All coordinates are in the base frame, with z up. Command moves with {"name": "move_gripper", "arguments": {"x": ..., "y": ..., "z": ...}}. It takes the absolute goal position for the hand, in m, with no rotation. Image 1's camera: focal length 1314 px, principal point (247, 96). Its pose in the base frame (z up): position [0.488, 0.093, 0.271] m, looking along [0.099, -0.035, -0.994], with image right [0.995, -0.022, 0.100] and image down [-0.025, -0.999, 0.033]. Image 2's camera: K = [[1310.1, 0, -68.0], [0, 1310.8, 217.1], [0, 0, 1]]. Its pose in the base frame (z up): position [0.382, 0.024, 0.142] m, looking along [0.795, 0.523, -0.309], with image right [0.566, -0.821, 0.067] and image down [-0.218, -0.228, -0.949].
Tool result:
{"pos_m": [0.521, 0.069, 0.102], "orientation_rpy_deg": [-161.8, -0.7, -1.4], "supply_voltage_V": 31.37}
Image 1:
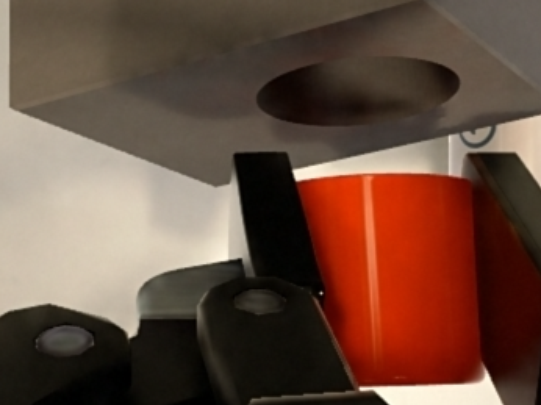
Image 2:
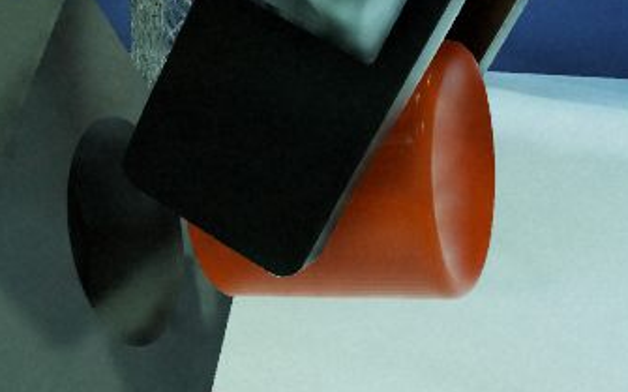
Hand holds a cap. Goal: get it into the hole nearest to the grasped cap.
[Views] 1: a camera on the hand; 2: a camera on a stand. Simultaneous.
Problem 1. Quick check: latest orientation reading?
[-161.8, -0.7, -1.4]

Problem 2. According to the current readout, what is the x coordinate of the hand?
0.521 m

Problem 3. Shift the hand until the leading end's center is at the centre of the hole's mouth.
{"name": "move_gripper", "arguments": {"x": 0.521, "y": 0.081, "z": 0.092}}
